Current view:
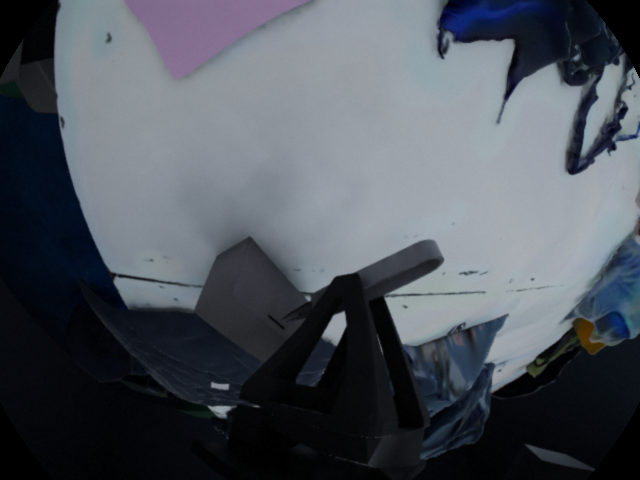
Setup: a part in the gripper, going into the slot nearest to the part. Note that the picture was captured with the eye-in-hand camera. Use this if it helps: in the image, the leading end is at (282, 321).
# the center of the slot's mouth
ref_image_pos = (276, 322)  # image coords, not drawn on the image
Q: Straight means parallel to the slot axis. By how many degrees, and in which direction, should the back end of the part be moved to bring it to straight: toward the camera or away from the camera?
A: 8.6°, away from the camera
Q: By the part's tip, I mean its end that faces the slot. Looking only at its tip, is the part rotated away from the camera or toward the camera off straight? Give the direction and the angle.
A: Away from the camera, 8.6°
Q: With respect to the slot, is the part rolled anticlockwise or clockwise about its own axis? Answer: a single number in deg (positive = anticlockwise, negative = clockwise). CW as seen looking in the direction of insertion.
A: 15.0
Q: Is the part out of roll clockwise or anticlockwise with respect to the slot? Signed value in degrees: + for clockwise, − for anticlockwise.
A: -15.0
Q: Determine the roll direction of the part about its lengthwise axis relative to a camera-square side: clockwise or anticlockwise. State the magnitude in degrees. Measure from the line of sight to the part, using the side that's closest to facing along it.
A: clockwise, 29.1°
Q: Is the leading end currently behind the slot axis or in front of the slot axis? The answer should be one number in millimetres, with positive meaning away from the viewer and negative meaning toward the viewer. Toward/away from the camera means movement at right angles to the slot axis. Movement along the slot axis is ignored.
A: 0
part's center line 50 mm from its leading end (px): (347, 294)
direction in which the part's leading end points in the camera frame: [-0.81, 0.45, 0.38]
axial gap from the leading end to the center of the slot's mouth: 5 mm
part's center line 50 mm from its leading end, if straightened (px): (351, 293)
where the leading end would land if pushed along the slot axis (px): (276, 323)
